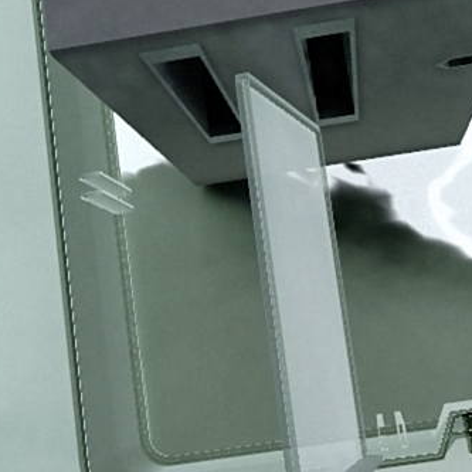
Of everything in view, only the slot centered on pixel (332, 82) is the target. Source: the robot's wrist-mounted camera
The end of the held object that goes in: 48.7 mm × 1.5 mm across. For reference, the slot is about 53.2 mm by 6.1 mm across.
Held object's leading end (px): [282, 103]
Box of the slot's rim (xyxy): [300, 31, 354, 120]
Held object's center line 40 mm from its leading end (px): [322, 386]
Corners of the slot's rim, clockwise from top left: [300, 39], [349, 31], [354, 114], [319, 120]
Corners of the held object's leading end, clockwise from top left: [234, 72], [245, 70], [319, 127], [311, 128]
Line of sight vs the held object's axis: 78.6°
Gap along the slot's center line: 0.20 cm
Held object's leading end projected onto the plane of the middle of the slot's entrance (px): [280, 90]

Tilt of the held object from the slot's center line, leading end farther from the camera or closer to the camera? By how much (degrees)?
Closer, 0.7°

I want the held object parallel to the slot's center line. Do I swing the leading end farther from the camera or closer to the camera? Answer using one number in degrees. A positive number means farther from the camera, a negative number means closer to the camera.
+0.7

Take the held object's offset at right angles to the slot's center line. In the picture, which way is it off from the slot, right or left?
left

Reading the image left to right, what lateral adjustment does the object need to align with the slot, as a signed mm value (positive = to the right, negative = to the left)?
+7.6 mm

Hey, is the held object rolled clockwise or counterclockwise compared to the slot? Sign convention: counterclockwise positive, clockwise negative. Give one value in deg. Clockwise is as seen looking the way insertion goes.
+8.8

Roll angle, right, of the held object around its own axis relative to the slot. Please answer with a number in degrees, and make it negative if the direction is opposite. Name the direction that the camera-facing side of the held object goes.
-8.8
